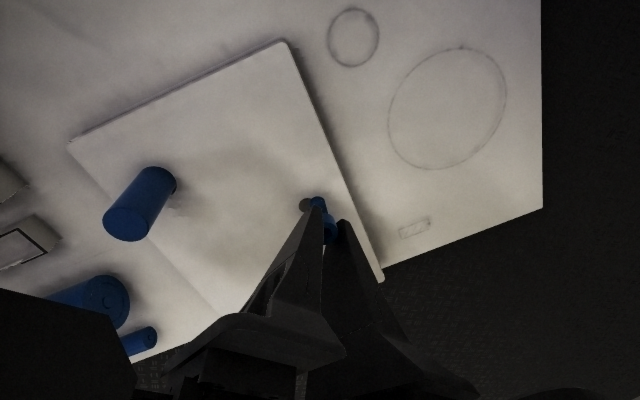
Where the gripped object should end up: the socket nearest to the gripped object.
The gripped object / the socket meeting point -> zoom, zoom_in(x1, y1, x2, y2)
zoom_in(270, 170, 370, 270)
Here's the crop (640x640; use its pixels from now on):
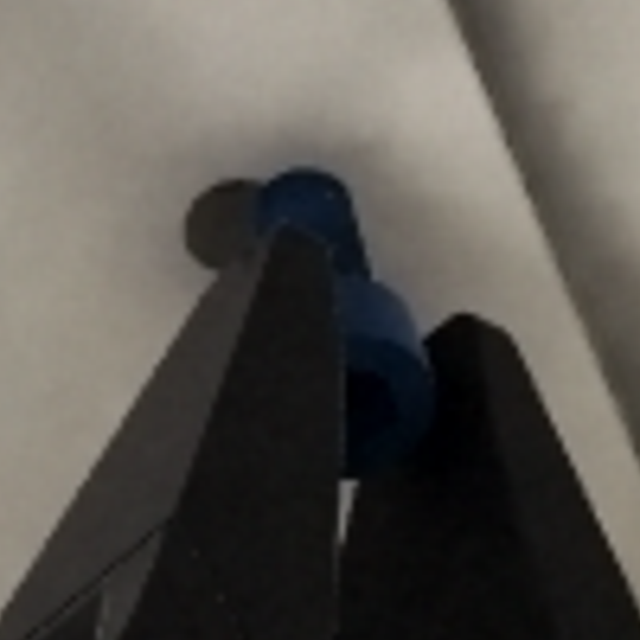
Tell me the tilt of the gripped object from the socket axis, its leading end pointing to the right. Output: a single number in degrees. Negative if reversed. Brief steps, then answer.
Leading end at [301, 208]
20 mm back along its center line: [332, 345]
If it were straight, that would be at [331, 351]
The difference has a component of 1.4 px to the right
At about 13.78 px/mm, that's 1.4 / 13.78 = 0.1 mm
Its back end leans asin(0.1 / 20) = 0° that way
So: 0
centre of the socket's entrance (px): [239, 228]
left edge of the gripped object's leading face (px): [252, 217]
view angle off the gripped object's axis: 31°
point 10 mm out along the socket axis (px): [250, 296]
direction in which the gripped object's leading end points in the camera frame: [-0.12, -0.49, 0.86]
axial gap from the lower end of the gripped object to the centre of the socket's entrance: 1.3 mm
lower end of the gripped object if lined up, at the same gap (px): [240, 237]
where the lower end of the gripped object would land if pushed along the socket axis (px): [300, 199]
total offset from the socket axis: 5.6 mm
